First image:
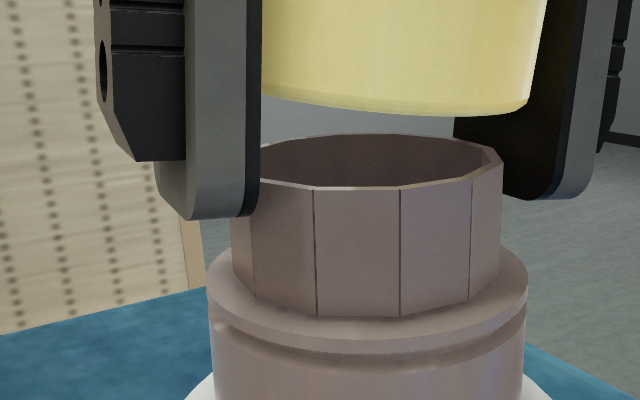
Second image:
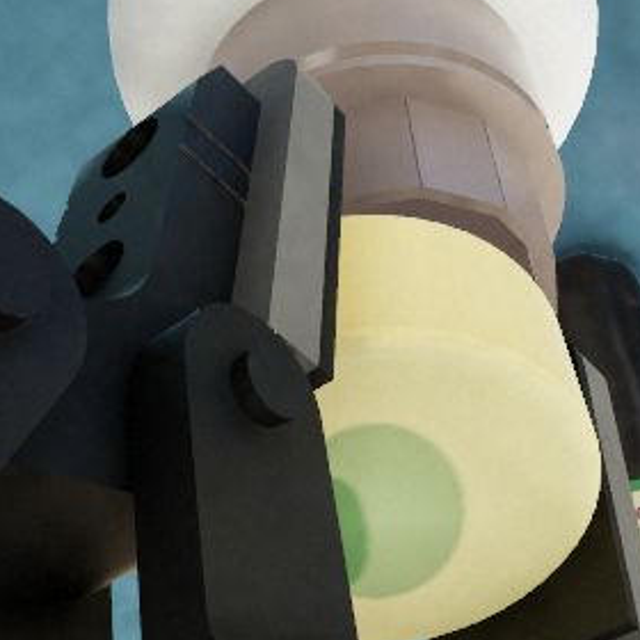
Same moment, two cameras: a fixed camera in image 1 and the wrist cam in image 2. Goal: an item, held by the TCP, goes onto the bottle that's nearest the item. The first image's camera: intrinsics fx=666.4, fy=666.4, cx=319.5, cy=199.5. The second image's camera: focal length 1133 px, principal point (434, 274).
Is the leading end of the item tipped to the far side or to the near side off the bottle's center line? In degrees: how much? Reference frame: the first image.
1° to the far side
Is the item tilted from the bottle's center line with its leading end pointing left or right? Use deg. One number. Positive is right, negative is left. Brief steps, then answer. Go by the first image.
Leading end at (367, 88)
10 mm back along its center line: (376, 8)
If it were straight, that would be at (366, 8)
The difference has a component of 10.0 px right
At about 7.98 px/mm, that's 10.0 / 7.98 = 1.3 mm
Its tail end leans asin(1.3 / 10) = 7° that way, so its leading end points left
Final answer: -7
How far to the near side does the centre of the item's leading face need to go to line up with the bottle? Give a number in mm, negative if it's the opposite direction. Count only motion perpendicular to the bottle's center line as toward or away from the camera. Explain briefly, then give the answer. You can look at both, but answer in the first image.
The first image: leading end at (367, 88), bottle at (363, 155)
The second image: leading end at (360, 376), bottle at (397, 313)
Let g be the gap along the axis, d the offset away from the first image's camera, and s the offset to the right in the first image
s ≈ 0.7 mm
In the first image it looks 8.8 mm out along the axis: 0.98 g + 0.21 d = 8.8
In the second image it looks -4.5 mm across the axis (right is positive): -1.0 d - 0.07 s = -4.5
Solving: g = 8.0 mm, d = 4.5 mm
Final answer: 4.5
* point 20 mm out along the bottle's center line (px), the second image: (420, 471)
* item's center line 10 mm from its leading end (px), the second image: (369, 450)
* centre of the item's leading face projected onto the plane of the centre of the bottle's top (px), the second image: (354, 317)
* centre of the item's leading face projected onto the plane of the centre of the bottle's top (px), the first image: (368, 148)
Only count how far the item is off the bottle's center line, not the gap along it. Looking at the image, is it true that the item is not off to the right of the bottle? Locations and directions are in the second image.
Yes
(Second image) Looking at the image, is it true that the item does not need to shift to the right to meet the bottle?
No
